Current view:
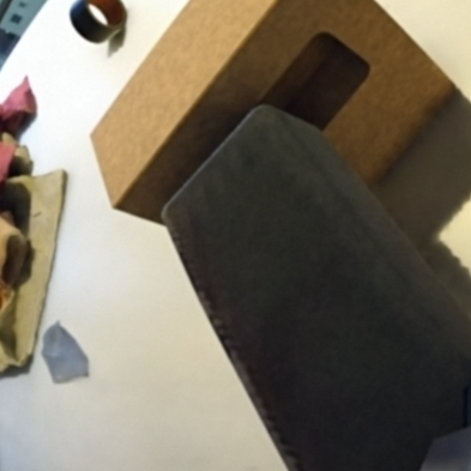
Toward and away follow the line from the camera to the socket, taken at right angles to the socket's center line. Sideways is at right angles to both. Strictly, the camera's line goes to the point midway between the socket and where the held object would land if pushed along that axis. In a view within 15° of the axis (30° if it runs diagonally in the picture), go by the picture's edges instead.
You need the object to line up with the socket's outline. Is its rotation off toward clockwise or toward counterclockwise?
It's off toward counterclockwise.
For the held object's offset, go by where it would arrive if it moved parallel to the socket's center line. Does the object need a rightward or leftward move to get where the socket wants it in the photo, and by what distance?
Rightward, 28 mm
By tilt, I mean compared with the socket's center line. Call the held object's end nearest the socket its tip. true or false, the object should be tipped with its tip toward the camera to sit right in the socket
false
